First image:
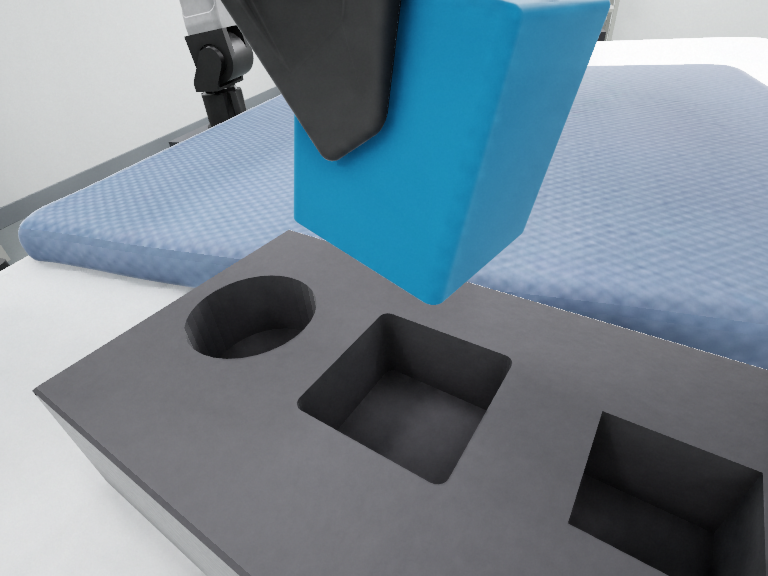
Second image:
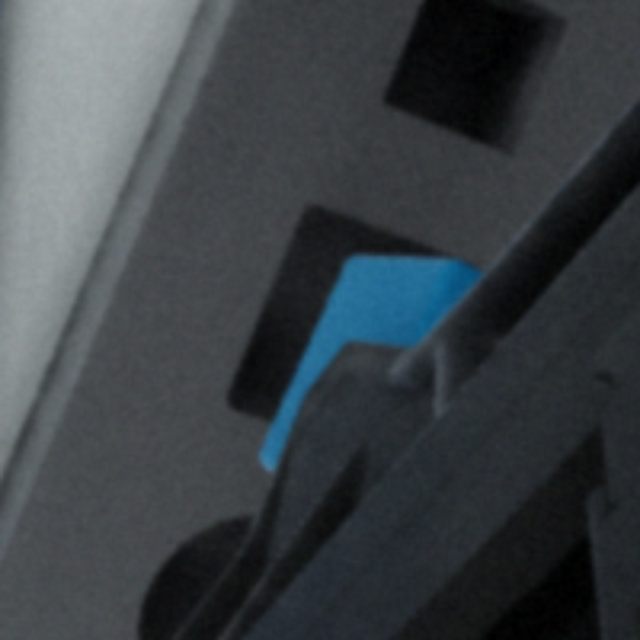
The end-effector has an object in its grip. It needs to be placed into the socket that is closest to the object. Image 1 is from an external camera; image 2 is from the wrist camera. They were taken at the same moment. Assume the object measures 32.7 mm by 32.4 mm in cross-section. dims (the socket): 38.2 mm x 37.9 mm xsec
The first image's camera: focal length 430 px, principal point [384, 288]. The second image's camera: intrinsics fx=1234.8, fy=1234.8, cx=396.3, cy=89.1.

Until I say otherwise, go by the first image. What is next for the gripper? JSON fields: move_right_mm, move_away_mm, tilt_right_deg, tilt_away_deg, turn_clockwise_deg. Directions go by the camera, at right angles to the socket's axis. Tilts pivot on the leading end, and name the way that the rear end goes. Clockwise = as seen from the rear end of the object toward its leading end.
{"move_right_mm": -2.5, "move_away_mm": -4.3, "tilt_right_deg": -11, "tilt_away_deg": 5, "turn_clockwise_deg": -6}
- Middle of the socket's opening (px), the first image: [407, 381]
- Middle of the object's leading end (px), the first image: [412, 224]
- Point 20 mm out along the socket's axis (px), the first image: [403, 315]
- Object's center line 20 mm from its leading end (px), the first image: [434, 118]
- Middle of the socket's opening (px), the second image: [363, 337]
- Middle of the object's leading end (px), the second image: [401, 400]
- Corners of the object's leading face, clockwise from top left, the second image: [350, 250], [535, 343], [452, 551], [254, 463]
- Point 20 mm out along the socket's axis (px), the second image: [396, 371]
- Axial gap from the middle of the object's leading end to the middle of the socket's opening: 38.5 mm
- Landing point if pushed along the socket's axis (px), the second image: [337, 329]
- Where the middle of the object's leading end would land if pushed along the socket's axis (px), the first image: [417, 367]

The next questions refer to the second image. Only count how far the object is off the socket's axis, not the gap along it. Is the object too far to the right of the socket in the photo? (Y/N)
N

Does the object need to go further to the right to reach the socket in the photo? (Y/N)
Y

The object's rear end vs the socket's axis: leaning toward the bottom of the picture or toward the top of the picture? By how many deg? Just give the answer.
12° up

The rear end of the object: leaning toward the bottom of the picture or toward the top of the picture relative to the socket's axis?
Up
